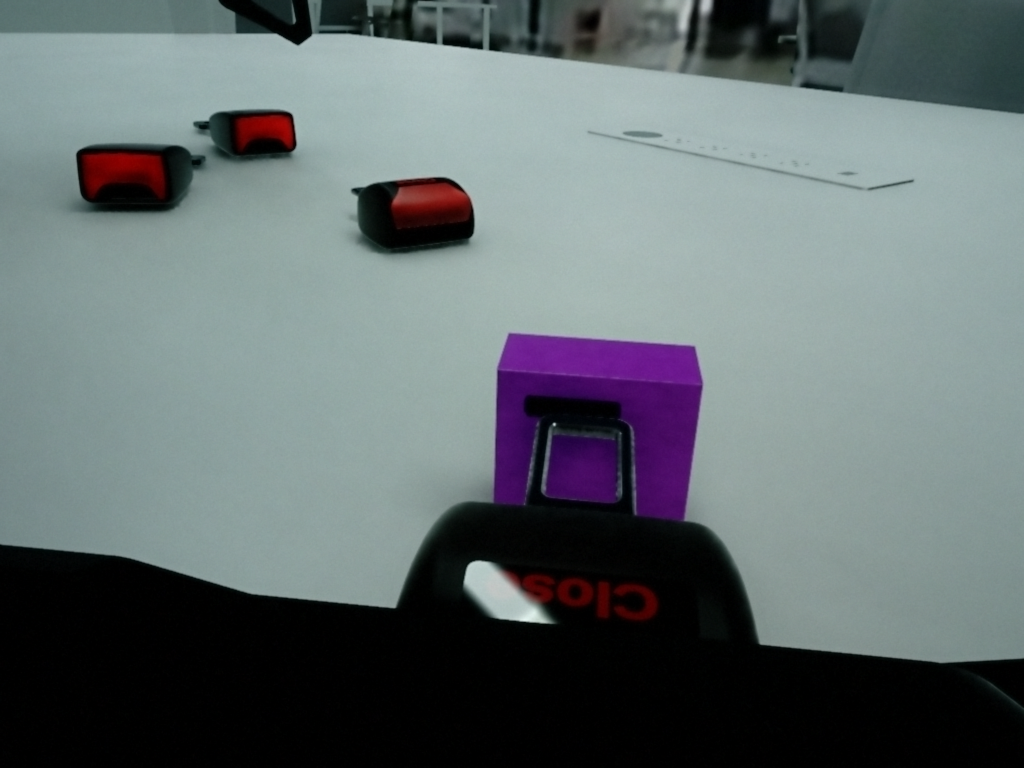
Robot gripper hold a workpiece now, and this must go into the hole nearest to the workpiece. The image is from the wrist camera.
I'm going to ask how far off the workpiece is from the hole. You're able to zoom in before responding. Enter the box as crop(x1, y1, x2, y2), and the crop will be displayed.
crop(420, 320, 780, 680)
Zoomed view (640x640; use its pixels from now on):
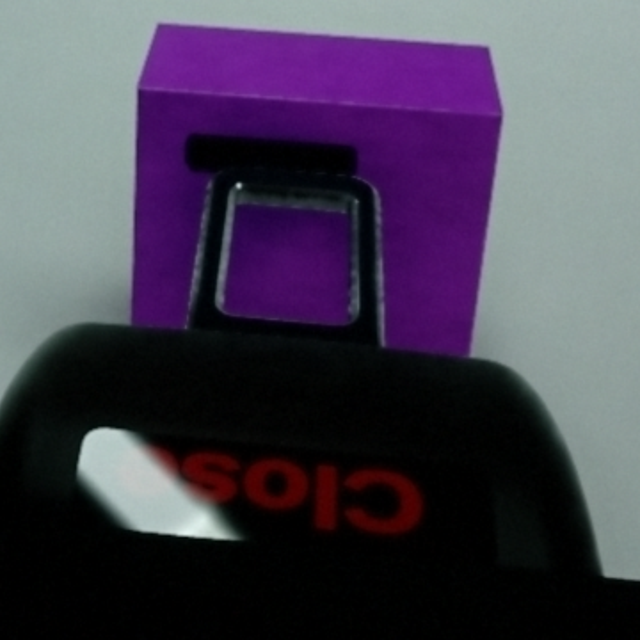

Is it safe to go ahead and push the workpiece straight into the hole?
Not yet. Tilt the workpiece's tail end 6 degrees toward the viewer, pivoting on its leading end. Shift the workpiece 3.1 mm to the left and 6.8 mm away from the viewer. Then slide it straight in.

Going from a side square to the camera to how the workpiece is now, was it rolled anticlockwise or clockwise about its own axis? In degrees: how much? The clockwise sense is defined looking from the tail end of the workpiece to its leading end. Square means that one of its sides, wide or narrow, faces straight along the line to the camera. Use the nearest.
clockwise, 1 degree

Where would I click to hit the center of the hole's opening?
x=270, y=158

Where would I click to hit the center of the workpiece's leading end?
x=294, y=178

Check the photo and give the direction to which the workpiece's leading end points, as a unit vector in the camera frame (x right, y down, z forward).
[0.11, -0.51, 0.85]

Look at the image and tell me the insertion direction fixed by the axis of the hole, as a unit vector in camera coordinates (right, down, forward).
[0.11, -0.42, 0.90]

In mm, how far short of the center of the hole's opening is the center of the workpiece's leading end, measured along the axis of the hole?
18.2 mm

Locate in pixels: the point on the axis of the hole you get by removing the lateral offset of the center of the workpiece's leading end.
x=263, y=226

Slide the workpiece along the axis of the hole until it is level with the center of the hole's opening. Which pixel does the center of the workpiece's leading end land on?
x=299, y=113
